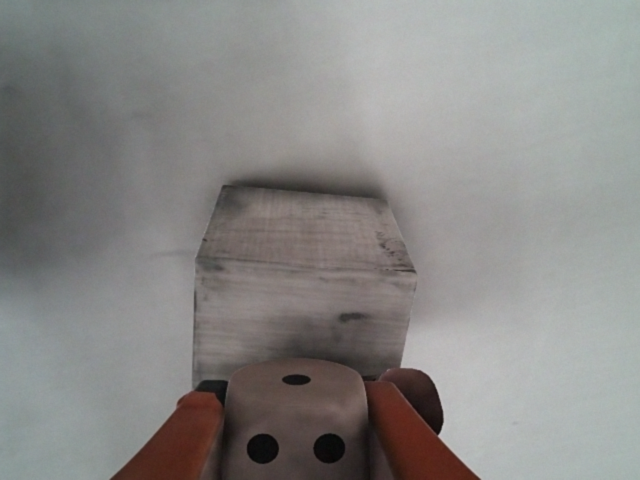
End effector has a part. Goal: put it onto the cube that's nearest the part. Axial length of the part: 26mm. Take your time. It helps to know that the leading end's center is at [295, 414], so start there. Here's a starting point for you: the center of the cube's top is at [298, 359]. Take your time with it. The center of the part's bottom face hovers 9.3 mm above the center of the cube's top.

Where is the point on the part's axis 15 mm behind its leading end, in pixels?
[295, 448]
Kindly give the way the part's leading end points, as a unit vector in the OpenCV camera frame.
[-0.04, -0.14, 0.99]
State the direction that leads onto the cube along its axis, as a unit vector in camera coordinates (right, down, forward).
[-0.04, -0.40, 0.92]
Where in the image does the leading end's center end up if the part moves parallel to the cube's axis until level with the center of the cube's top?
[295, 387]
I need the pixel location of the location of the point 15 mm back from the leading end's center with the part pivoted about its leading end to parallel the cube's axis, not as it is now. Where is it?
[295, 466]
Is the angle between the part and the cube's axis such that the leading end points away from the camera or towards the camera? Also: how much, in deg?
16° away
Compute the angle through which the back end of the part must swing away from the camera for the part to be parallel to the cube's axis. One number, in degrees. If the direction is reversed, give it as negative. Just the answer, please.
16
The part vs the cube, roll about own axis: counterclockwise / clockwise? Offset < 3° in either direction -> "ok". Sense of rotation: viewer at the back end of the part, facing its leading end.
counterclockwise
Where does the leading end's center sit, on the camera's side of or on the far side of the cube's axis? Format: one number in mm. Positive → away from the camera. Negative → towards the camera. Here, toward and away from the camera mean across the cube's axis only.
7.8
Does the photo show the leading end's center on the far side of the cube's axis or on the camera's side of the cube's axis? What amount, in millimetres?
7.8 mm to the far side
